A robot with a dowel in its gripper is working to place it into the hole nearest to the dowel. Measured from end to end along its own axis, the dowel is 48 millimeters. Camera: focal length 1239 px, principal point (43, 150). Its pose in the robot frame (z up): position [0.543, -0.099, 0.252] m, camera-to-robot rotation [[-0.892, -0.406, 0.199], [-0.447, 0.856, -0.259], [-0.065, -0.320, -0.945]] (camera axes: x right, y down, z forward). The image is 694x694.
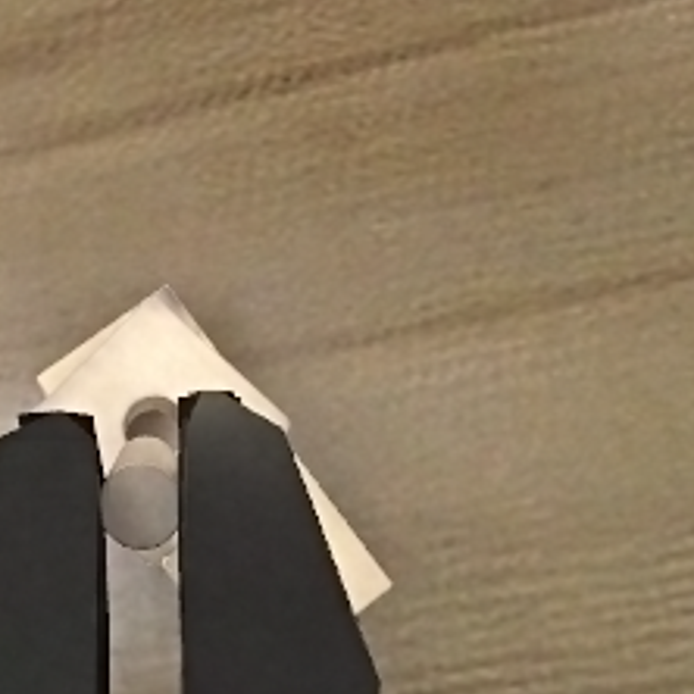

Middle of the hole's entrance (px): (155, 427)
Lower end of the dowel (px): (146, 468)
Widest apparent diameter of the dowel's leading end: 66 px
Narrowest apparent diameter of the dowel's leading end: 63 px
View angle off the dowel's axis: 4.9 degrees
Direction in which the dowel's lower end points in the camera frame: [0.10, 0.17, 0.98]

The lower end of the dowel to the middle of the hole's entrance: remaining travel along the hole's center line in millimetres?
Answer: Unclear from nearly end-on: roughly 0 to 10 mm. A look from the side would settle it.
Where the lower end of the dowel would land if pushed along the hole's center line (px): (146, 471)

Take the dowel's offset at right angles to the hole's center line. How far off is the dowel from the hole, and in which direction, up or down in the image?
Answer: 6.4 mm down

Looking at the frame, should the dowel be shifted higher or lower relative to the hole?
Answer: Higher

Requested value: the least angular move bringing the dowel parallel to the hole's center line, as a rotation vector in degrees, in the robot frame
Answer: [9, 2, 0]

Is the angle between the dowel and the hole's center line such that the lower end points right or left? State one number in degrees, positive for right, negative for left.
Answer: 1.8

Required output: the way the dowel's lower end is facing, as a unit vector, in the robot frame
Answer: [0.04, -0.16, -0.99]

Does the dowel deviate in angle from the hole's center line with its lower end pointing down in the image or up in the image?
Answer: Up

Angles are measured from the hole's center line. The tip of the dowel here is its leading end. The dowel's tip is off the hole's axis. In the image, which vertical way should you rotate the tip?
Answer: Down

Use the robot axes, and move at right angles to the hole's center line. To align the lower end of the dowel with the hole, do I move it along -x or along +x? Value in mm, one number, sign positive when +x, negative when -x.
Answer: 1.5
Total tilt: 9.3 degrees
